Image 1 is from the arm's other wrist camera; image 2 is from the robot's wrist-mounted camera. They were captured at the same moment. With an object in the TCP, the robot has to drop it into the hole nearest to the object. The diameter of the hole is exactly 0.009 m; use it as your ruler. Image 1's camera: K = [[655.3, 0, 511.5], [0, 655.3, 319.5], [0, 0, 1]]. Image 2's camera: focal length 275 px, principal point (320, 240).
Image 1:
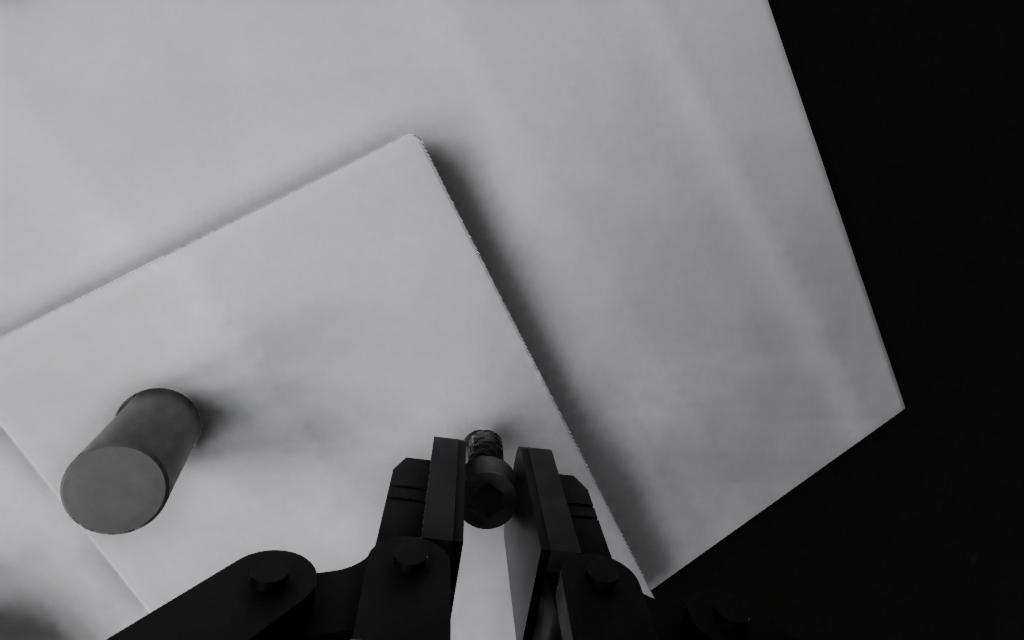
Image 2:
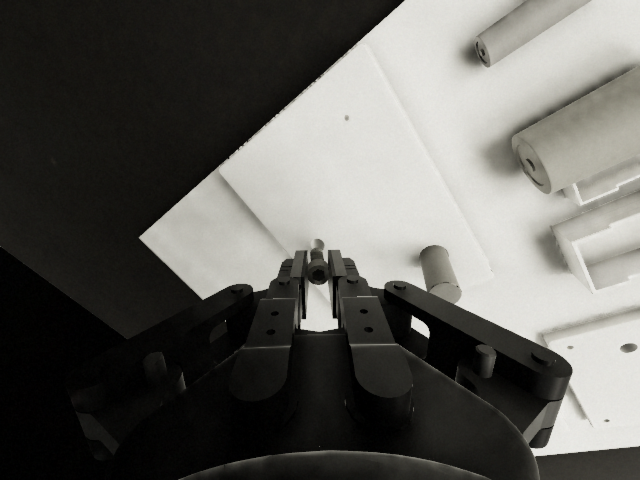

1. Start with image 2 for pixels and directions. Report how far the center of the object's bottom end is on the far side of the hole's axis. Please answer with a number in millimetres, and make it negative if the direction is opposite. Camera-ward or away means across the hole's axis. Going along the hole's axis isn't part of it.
2.4
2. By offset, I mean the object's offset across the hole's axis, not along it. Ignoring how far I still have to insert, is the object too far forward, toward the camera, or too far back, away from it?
It's too far back.
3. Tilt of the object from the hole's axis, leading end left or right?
left
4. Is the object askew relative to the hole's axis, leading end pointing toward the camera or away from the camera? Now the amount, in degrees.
away, 11 deg
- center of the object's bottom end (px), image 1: (485, 444)
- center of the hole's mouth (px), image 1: (479, 447)
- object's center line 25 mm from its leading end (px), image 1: (486, 493)
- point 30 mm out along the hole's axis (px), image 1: (516, 493)
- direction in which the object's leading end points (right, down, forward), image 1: [-0.05, -0.22, 0.97]
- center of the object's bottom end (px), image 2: (316, 253)
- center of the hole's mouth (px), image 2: (317, 244)
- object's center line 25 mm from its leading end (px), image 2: (318, 272)
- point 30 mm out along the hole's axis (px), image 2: (307, 271)
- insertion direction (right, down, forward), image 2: [0.19, -0.49, 0.85]
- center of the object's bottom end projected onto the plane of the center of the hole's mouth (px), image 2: (318, 248)
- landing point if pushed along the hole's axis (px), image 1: (479, 437)
